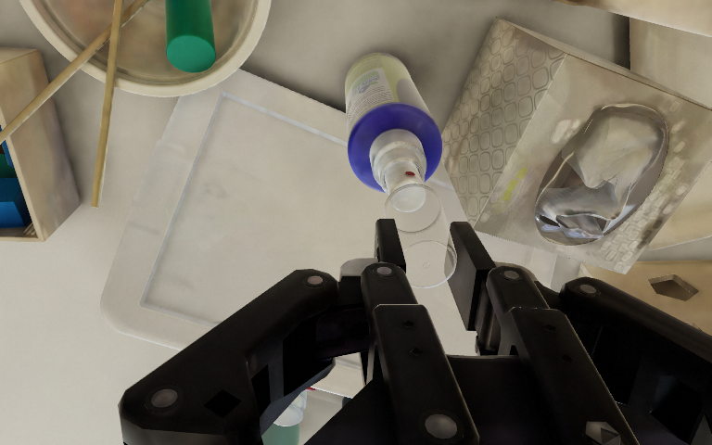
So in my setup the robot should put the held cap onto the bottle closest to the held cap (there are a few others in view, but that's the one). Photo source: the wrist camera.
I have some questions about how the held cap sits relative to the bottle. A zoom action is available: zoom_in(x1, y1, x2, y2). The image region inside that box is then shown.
zoom_in(350, 130, 510, 290)
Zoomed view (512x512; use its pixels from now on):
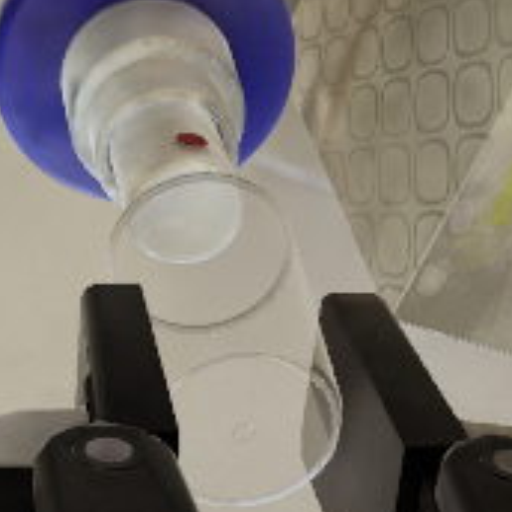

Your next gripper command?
Shift the held cap 4 mm away from the camera. Then push it straight on.

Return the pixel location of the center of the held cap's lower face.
[200, 253]

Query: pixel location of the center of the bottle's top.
[186, 214]

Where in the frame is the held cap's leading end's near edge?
[178, 175]

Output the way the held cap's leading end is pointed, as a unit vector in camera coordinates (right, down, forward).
[-0.02, -0.53, 0.85]

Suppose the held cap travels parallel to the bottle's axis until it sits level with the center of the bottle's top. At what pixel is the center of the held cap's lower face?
[182, 190]

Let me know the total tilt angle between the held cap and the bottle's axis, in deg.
2°
